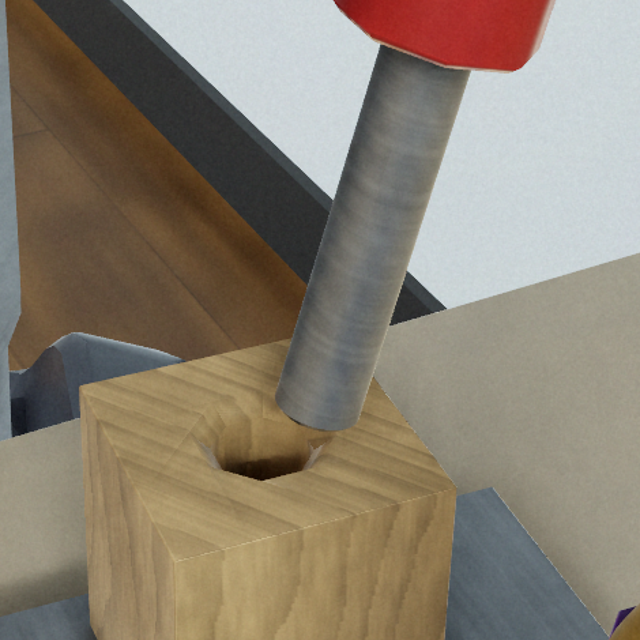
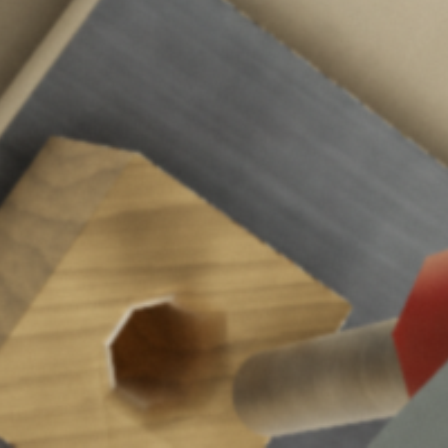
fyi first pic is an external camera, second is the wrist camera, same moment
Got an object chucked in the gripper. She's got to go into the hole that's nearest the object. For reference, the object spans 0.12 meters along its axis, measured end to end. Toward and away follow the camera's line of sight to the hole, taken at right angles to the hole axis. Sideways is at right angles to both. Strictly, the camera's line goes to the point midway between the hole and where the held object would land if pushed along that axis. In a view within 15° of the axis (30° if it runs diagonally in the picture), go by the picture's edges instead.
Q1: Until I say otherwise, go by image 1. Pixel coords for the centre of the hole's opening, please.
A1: (262, 434)
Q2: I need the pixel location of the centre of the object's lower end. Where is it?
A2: (315, 411)
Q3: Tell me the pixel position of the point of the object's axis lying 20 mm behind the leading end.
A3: (371, 230)
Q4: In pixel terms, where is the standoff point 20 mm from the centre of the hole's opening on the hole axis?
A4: (264, 271)
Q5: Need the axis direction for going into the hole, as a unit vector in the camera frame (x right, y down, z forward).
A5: [-0.03, 0.85, 0.53]
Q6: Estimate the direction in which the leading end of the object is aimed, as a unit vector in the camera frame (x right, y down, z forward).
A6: [-0.27, 0.88, 0.40]
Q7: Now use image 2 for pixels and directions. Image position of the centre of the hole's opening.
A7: (165, 355)
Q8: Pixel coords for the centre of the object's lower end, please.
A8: (267, 393)
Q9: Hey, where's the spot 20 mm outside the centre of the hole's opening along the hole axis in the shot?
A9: (229, 386)
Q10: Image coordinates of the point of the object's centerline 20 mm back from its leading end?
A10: (366, 372)
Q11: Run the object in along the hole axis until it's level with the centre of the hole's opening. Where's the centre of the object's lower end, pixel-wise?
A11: (239, 380)
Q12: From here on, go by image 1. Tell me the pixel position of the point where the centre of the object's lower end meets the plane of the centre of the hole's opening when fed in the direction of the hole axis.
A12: (313, 478)
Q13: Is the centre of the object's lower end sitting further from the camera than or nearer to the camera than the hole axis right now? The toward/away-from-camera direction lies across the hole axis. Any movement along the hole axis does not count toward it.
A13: Nearer
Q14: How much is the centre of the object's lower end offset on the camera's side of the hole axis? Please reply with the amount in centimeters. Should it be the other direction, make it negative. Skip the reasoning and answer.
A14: 0.69
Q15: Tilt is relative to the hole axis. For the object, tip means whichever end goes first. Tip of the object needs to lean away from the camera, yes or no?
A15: Yes
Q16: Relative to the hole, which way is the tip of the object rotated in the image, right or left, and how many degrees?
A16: Left, 13.7 degrees
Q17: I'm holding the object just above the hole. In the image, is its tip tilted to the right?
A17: No
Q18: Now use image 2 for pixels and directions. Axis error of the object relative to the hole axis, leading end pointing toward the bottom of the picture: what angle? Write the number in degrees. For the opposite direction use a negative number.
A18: 15.6
